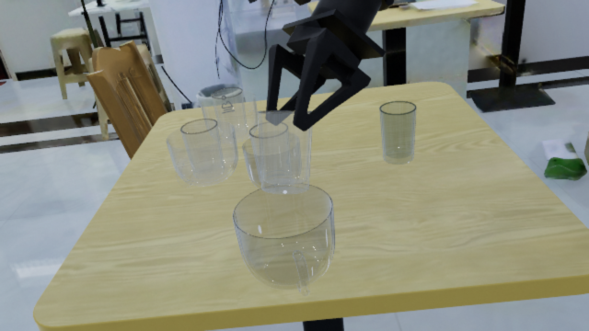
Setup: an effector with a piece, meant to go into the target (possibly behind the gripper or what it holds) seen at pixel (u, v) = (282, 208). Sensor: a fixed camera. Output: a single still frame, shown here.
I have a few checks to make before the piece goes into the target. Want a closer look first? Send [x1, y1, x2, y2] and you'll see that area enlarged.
[150, 50, 370, 270]
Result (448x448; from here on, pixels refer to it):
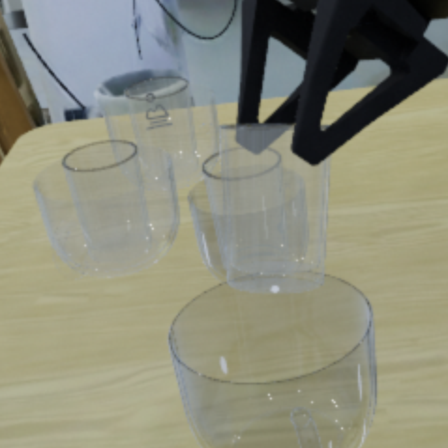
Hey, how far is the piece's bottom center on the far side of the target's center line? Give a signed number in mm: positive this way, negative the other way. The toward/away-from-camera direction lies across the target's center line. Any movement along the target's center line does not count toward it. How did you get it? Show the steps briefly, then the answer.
Bottom at (275, 285), target at (270, 322)
Gap along the axis ≈ 18.9 mm
Pushed straight in, it lands at (280, 317)
Its miss has a component of 3.0 px further from the camera
Scale that way ≈ 1.09 px/mm
Offset = 3.0 / 1.09 = 2.8 mm
Answer: 2.8
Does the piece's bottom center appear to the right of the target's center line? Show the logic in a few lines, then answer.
Bottom at (275, 285), target at (270, 322)
Gap along the axis ≈ 18.9 mm
Pushed straight in, it lands at (280, 317)
Its miss has a component of 10.7 px to the right
Scale that way ≈ 2.02 px/mm
Offset = 10.7 / 2.02 = 5.3 mm
Answer: yes
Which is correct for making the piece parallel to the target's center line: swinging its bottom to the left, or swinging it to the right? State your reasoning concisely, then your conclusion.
Bottom at (275, 285)
50 mm back along its center line: (275, 183)
If it were straight, that would be at (262, 193)
The difference has a component of 15.3 px to the right
At about 2.12 px/mm, that's 15.3 / 2.12 = 7.2 mm
Its top leans asin(7.2 / 50) = 8° that way, so its bottom points to the left
Answer: right
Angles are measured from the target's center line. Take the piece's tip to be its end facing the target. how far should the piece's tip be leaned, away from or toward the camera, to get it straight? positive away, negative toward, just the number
+20°
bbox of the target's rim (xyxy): [171, 271, 369, 382]
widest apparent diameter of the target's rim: 199 px
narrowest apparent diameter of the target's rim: 107 px
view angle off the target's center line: 57 deg
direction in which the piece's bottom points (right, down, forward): [0.00, 0.99, 0.13]
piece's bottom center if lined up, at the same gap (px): (265, 289)
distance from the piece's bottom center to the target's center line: 6.0 mm
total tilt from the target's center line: 21 deg
